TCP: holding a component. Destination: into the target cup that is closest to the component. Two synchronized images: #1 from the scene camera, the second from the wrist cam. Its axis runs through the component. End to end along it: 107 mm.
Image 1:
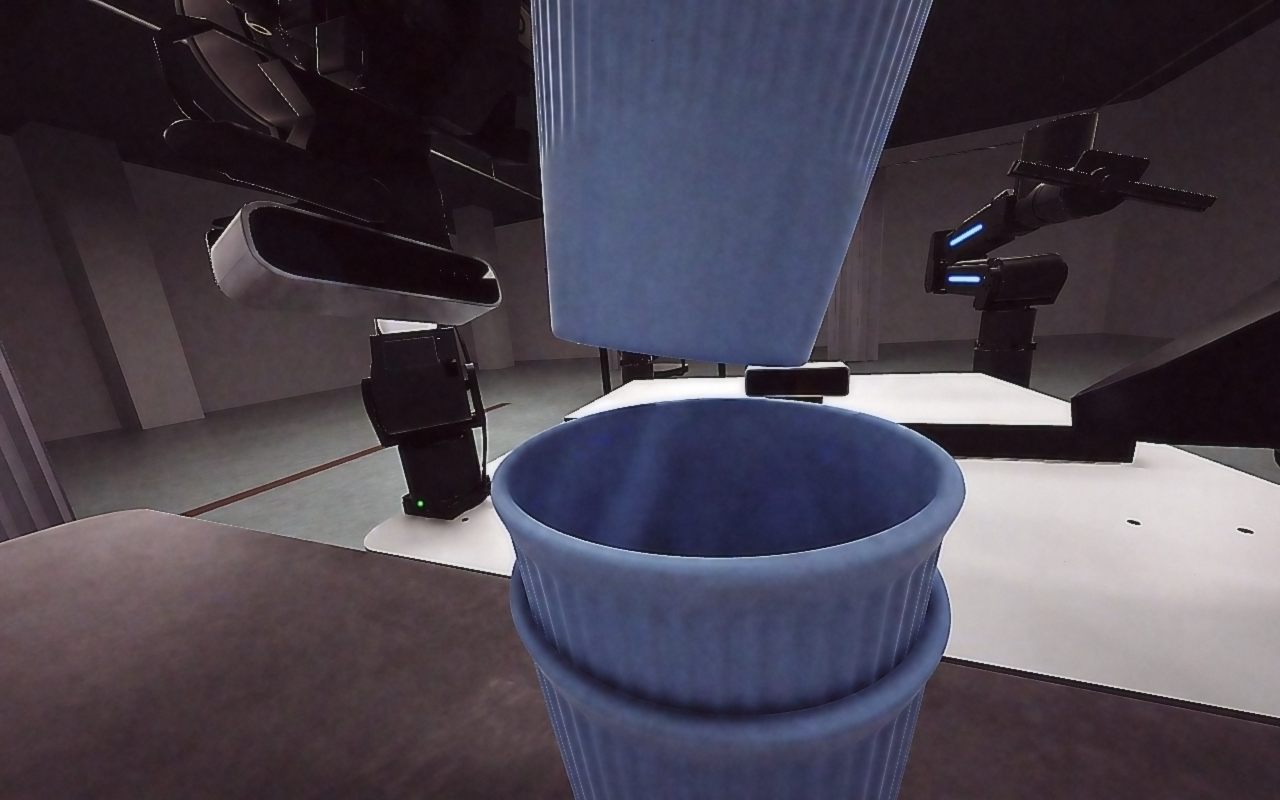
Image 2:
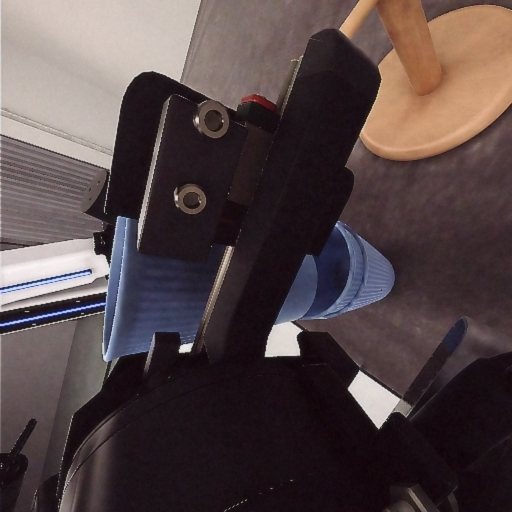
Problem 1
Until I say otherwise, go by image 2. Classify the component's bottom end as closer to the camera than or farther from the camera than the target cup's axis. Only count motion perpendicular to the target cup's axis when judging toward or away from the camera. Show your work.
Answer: Image 2: leading end at (288,280), target cup at (301,264)
Image 1: leading end at (676,349), target cup at (703,440)
Let g be the gap along the axis, d the offset away from image 2's camera, and s the offset downward in image 2
s ≈ 12.7 mm
In image 2 it looks 6.6 mm out along the axis: 0.59 g + 0.81 d - 0.05 s = 6.6
In image 1 it looks 21.0 mm out along the axis: 0.95 g + 0.02 d + 0.32 s = 21.0
Solving: g = 17.9 mm, d = -4.1 mm
=> closer

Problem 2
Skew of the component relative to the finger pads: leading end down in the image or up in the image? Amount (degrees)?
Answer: 1° up

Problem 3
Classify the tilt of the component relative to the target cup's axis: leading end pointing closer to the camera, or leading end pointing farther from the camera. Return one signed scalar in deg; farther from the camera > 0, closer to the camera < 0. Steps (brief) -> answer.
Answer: Leading end at (288,280)
50 mm back along its center line: (224,275)
If it were straight, that would be at (233,274)
The difference has a component of 10.2 px farther from the camera
At about 1.07 px/mm, that's 10.2 / 1.07 = 9.5 mm
Its back end leans asin(9.5 / 50) = 11° that way, so its leading end points closer to the camera
=> -11

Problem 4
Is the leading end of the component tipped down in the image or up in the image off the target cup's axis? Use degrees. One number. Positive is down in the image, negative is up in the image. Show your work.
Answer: Leading end at (288,280)
50 mm back along its center line: (224,275)
If it were straight, that would be at (233,274)
The difference has a component of 2.3 px down in the image
At about 1.73 px/mm, that's 2.3 / 1.73 = 1.3 mm
Its back end leans asin(1.3 / 50) = 1° that way, so its leading end points up in the image
=> -1

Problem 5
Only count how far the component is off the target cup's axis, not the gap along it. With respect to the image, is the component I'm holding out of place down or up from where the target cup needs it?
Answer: down

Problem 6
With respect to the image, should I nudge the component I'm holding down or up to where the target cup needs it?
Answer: up
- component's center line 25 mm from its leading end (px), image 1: (691,233)
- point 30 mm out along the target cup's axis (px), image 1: (695,289)
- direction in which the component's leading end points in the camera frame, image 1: [-0.11, 0.97, 0.19]
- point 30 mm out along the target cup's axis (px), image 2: (275,259)
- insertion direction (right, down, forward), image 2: [0.71, 0.13, 0.69]
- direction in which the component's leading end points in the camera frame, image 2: [0.84, 0.11, 0.54]
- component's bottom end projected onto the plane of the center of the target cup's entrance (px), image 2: (303,281)
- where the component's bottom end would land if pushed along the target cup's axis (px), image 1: (680,425)

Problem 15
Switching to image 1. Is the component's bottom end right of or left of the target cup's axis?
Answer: left

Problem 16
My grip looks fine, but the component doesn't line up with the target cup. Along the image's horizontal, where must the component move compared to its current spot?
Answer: To the right of it.
